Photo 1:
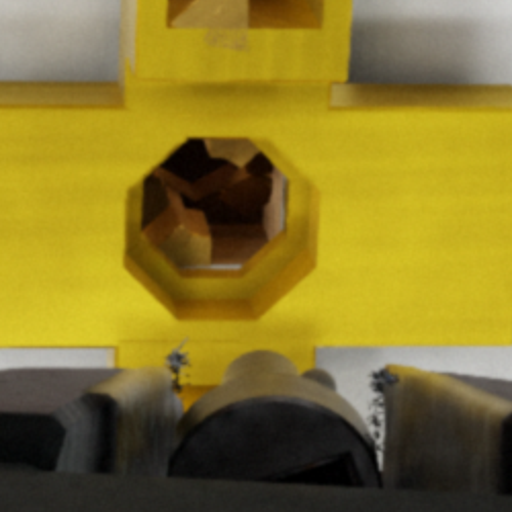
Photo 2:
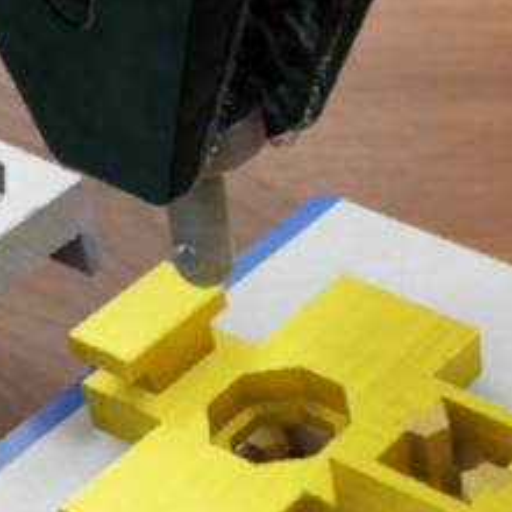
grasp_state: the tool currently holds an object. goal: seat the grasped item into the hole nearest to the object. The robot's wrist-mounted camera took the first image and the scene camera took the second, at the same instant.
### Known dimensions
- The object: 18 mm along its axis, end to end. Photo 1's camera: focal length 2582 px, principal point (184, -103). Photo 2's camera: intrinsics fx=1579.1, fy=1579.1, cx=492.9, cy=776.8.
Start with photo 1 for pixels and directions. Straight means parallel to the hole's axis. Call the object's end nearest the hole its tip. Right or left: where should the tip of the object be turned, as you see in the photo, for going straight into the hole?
left
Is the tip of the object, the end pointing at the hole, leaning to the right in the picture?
Yes
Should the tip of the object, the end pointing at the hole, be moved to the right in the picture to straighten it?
No
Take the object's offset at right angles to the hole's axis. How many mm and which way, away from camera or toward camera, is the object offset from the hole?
5.6 mm away from the camera.
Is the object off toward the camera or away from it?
away
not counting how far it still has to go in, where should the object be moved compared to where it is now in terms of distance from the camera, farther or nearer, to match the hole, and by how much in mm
nearer, 5.6 mm
